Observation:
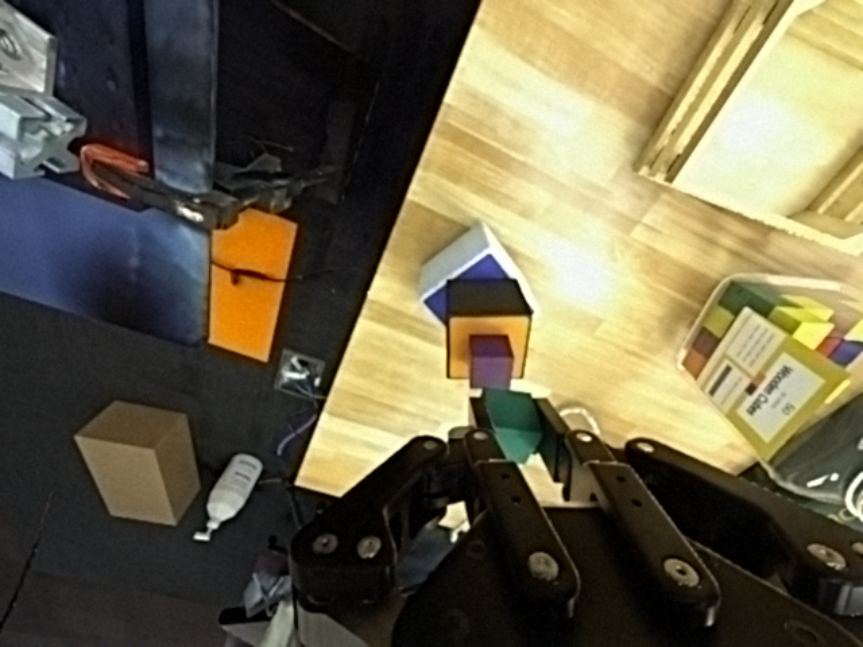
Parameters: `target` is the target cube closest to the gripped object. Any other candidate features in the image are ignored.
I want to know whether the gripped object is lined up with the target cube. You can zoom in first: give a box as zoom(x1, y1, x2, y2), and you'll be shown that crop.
zoom(400, 340, 570, 510)
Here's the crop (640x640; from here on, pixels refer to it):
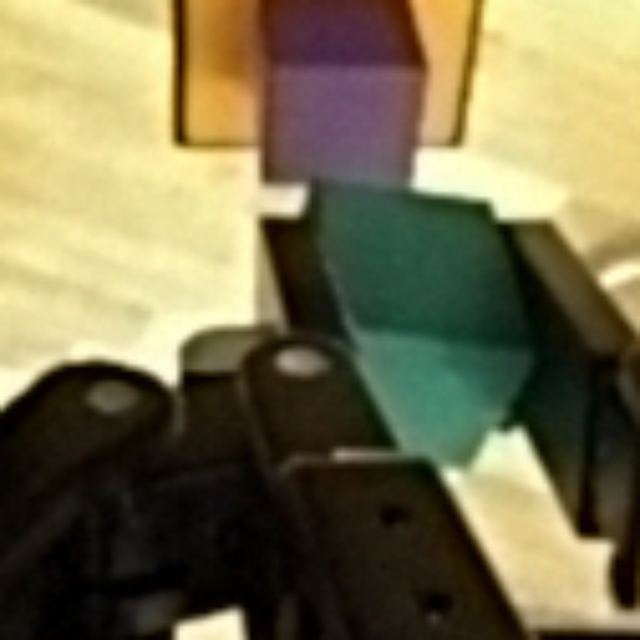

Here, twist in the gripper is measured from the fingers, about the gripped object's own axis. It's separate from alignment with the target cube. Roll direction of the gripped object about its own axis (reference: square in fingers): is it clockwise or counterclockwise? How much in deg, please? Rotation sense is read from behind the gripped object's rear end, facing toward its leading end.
Clockwise, 10°

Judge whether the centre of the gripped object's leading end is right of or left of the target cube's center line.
Right

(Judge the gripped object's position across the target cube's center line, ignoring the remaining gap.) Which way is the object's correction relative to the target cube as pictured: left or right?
Left

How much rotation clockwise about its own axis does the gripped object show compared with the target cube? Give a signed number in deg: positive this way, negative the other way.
10

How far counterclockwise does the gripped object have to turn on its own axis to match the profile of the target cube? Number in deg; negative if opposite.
10

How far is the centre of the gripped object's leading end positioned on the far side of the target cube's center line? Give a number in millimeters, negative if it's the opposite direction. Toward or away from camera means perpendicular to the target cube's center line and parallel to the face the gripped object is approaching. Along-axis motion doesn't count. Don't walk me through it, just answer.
-1.9

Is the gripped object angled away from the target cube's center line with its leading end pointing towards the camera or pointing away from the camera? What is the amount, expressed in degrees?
Towards, 3°

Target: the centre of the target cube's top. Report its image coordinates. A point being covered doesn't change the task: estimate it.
(343, 131)

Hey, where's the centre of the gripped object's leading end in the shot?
(377, 246)

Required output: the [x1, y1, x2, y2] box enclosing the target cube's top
[258, 66, 434, 192]

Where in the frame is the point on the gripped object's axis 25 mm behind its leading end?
(405, 404)

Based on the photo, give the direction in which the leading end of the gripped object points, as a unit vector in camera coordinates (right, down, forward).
[0.03, -0.57, 0.82]

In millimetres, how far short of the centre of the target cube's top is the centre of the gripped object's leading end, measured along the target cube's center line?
26.9 mm

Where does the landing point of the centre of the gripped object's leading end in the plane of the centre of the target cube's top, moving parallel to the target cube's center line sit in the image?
(353, 120)
